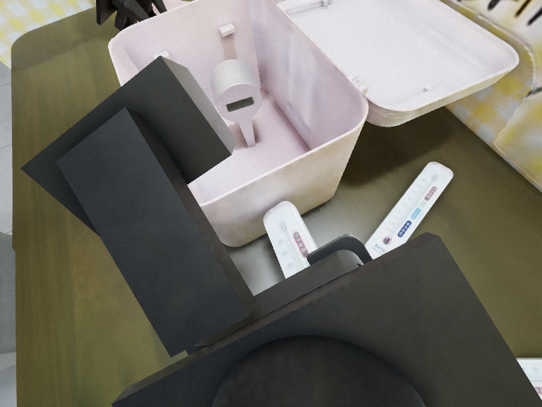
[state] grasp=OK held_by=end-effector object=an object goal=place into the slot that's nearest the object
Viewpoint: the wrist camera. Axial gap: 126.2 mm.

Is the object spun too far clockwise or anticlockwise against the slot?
anticlockwise
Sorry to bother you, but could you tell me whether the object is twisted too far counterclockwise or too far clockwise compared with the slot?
Counterclockwise
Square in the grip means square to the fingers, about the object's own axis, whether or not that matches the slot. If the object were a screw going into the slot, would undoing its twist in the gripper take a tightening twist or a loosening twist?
It would take a tightening twist of 5.6 degrees.
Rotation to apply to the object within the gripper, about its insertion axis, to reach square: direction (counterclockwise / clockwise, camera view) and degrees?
clockwise, 5.6°
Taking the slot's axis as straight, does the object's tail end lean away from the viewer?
no
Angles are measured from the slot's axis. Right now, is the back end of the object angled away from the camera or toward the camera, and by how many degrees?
Toward the camera, 13.0 degrees
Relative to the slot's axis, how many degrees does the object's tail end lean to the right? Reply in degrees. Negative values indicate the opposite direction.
4.8
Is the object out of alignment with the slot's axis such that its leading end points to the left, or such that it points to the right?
left
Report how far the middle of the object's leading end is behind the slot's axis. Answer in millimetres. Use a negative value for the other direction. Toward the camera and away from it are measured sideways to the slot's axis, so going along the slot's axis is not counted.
1.6
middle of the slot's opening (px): (240, 104)
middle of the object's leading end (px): (276, 208)
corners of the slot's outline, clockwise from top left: (225, 104), (252, 96), (254, 104), (228, 112)
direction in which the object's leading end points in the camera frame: [-0.33, -0.73, 0.60]
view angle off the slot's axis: 42.5 degrees
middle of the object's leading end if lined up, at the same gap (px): (276, 207)
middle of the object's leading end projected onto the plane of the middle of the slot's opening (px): (240, 105)
